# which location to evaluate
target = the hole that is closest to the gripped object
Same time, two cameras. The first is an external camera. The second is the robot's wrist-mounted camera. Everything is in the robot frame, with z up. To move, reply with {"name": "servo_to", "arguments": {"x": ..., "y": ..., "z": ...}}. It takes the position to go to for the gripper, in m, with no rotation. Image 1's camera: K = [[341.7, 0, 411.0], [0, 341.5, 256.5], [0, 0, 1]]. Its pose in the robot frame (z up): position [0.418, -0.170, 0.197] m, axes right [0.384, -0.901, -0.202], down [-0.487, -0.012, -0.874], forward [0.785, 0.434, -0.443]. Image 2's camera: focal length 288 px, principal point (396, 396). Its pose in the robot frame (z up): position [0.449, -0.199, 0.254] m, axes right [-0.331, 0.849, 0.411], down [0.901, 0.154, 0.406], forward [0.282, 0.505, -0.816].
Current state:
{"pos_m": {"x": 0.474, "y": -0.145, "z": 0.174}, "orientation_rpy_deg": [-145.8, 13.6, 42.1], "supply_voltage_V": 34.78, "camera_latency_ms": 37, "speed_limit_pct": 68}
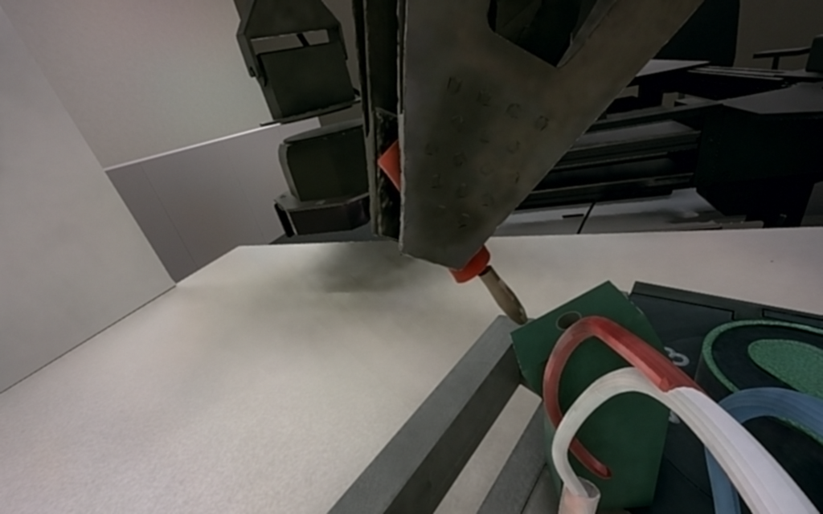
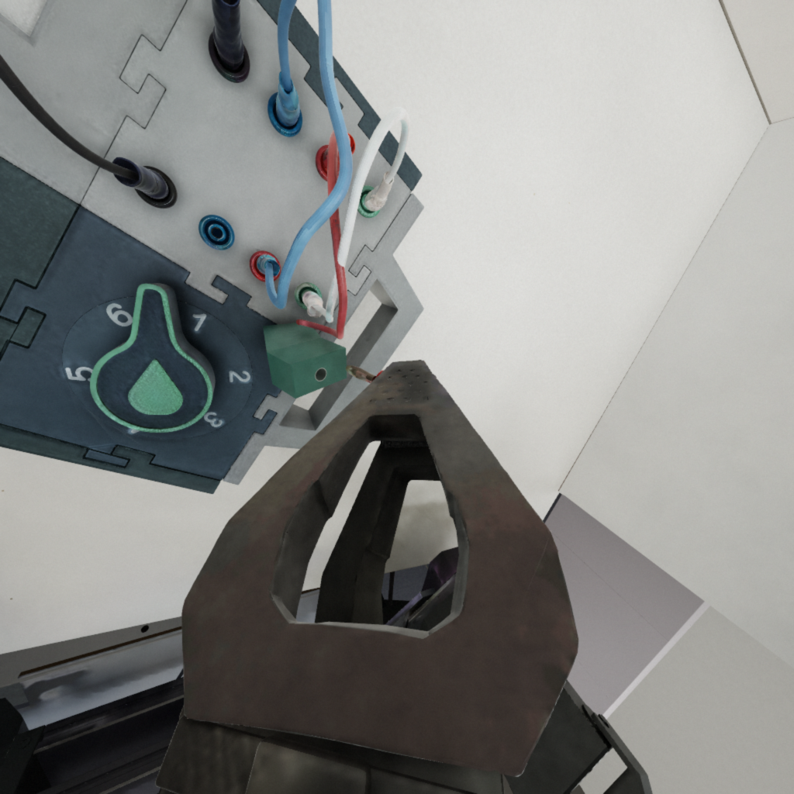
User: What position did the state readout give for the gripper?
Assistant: {"x": 0.474, "y": -0.145, "z": 0.174}

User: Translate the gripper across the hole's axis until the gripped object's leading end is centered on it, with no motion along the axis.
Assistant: {"name": "servo_to", "arguments": {"x": 0.479, "y": -0.150, "z": 0.177}}
